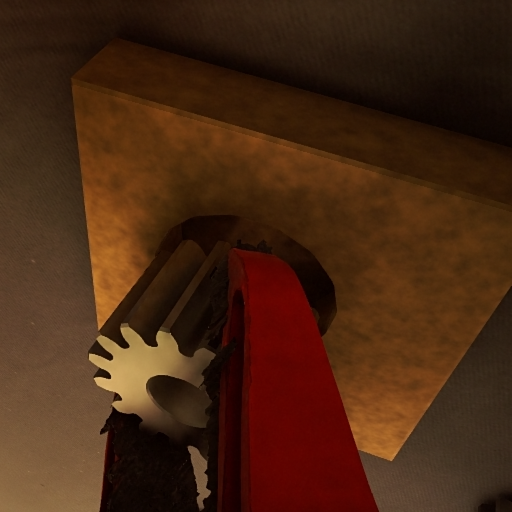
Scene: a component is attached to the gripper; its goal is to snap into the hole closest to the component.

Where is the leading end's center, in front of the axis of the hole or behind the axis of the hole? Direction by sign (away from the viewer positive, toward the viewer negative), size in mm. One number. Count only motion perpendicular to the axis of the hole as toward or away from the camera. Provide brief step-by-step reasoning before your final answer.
Leading end at (232, 312), hole at (243, 289)
Gap along the axis ≈ 4.4 mm
Pushed straight in, it lands at (238, 298)
Its miss has a component of 9.8 px away from the viewer
Scale that way ≈ 2.79 px/mm
Offset = 9.8 / 2.79 = 3.5 mm
Final answer: 3.5
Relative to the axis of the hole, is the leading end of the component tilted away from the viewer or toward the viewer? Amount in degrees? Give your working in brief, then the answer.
Leading end at (232, 312)
20 mm back along its center line: (193, 381)
If it were straight, that would be at (200, 385)
The difference has a component of 0.4 px toward the viewer
At about 2.54 px/mm, that's 0.4 / 2.54 = 0.2 mm
Its rear end leans asin(0.2 / 20) = 1° that way, so its leading end points away from the viewer
Final answer: 1° away
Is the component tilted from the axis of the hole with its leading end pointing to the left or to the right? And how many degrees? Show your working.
Leading end at (232, 312)
20 mm back along its center line: (193, 381)
If it were straight, that would be at (200, 385)
The difference has a component of 8.0 px to the left
At about 4.98 px/mm, that's 8.0 / 4.98 = 1.6 mm
Its rear end leans asin(1.6 / 20) = 5° that way, so its leading end points to the right
Final answer: 5° right
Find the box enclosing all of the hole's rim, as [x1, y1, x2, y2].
[154, 215, 336, 350]
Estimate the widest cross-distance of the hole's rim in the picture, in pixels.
189
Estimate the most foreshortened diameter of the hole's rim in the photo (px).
122
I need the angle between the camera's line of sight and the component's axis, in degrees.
52
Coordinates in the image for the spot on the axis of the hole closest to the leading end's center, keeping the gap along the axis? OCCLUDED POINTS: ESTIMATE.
(236, 303)
